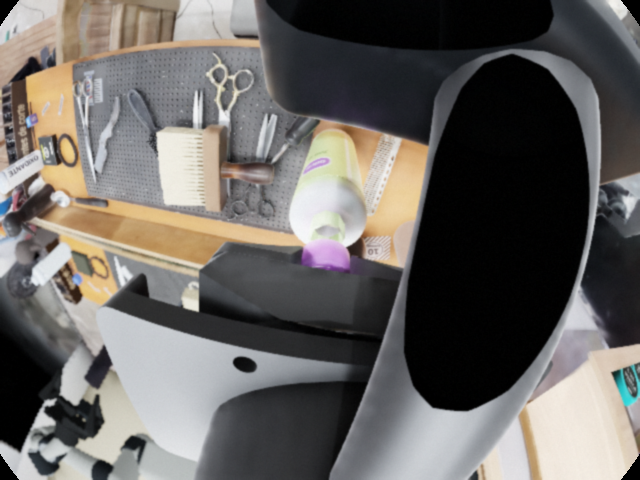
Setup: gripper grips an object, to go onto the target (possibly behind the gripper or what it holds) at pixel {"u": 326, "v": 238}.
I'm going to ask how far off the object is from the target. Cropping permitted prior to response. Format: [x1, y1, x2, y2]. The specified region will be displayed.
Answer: [280, 200, 380, 300]
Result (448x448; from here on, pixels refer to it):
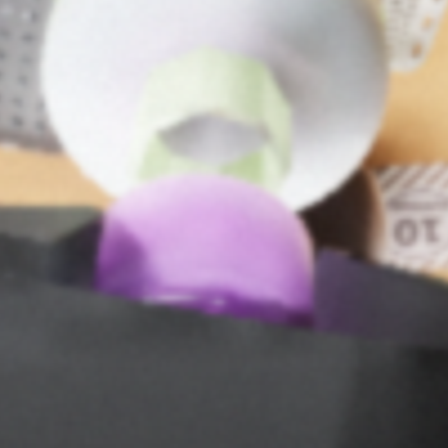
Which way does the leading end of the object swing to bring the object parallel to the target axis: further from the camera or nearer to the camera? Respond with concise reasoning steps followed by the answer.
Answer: If it were straight, the object would be seen about 40° from end-on
It's seen about 46° from end-on
Its rear end leans 46 - 40 = 6° further from the camera, so its leading end points nearer to the camera
=> Further
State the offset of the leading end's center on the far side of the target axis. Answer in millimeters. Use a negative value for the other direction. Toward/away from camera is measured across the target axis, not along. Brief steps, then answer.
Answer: Leading end at (201, 250), target at (208, 172)
Gap along the axis ≈ 15.9 mm
Pushed straight on, it lands at (207, 175)
Its miss has a component of 2.8 px further from the camera
Scale that way ≈ 6.01 px/mm
Offset = 2.8 / 6.01 = 0.5 mm
=> 0.5
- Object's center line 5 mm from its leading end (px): (199, 279)
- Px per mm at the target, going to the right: 7.4
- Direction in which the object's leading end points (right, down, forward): [0.06, -0.68, 0.73]
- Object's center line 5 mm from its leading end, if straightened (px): (199, 276)
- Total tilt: 7 deg
